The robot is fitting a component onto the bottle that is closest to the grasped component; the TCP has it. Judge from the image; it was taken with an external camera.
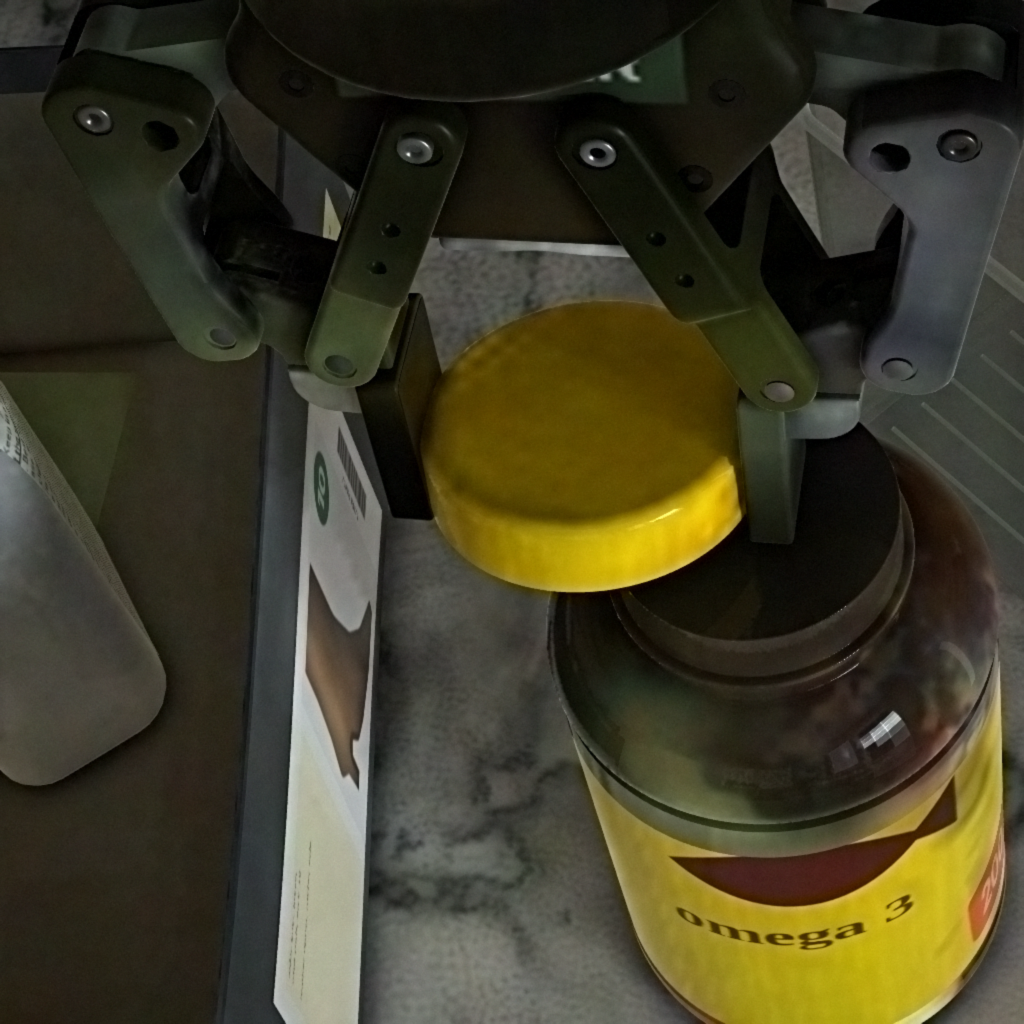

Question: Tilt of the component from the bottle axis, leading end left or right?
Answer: Left

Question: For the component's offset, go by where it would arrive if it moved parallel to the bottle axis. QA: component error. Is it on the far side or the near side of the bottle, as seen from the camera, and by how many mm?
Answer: Far side, 10 mm

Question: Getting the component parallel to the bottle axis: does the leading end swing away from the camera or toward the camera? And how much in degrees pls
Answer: Away, 13°

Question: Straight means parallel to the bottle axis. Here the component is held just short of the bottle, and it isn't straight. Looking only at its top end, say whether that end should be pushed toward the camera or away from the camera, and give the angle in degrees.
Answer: Toward the camera, 13°
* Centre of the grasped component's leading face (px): (595, 470)
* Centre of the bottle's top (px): (753, 512)
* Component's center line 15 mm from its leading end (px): (585, 406)
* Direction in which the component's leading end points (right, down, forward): [0.13, 0.69, 0.71]
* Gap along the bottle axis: 7 mm
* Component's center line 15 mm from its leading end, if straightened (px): (582, 422)
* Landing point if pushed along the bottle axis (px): (601, 493)
